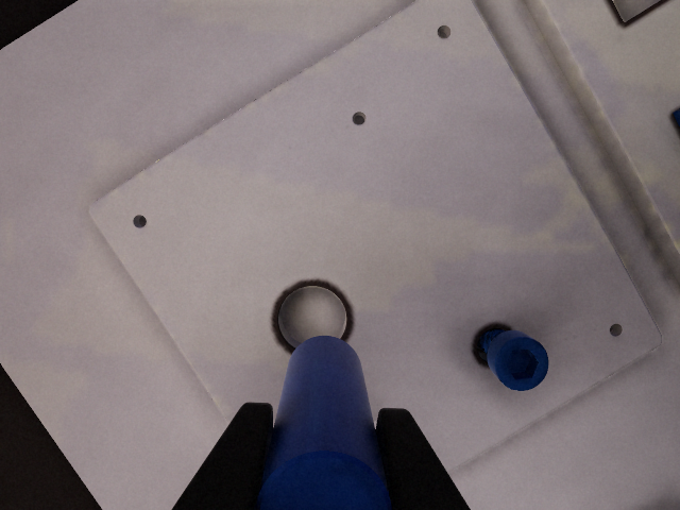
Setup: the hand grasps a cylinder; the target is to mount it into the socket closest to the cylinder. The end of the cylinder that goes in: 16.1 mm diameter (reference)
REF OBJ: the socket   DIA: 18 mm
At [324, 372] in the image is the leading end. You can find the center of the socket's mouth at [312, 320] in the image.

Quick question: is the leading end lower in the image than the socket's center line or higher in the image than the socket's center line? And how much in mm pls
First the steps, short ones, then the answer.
Leading end at [324, 372], socket at [312, 320]
Gap along the axis ≈ 28.2 mm
Pushed straight in, it lands at [325, 338]
Its miss has a component of 18.0 px down in the image
Scale that way ≈ 3.74 px/mm
Offset = 18.0 / 3.74 = 4.8 mm
=> lower, 4.8 mm
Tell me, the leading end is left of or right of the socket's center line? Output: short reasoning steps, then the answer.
Leading end at [324, 372], socket at [312, 320]
Gap along the axis ≈ 28.2 mm
Pushed straight in, it lands at [325, 338]
Its miss has a component of 12.4 px right
Scale that way ≈ 3.81 px/mm
Offset = 12.4 / 3.81 = 3.3 mm
=> right
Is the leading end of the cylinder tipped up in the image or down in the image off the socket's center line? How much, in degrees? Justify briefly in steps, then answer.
Leading end at [324, 372]
30 mm back along its center line: [325, 439]
If it were straight, that would be at [324, 435]
The difference has a component of 4.1 px down in the image
At about 6.43 px/mm, that's 4.1 / 6.43 = 0.6 mm
Its rear end leans asin(0.6 / 30) = 1° that way, so its leading end points up in the image
=> up, 1°
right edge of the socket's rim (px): [347, 320]
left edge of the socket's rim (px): [277, 320]
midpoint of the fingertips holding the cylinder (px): [314, 426]
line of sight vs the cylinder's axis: 19°
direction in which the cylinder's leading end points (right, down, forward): [-0.03, -0.11, 0.99]
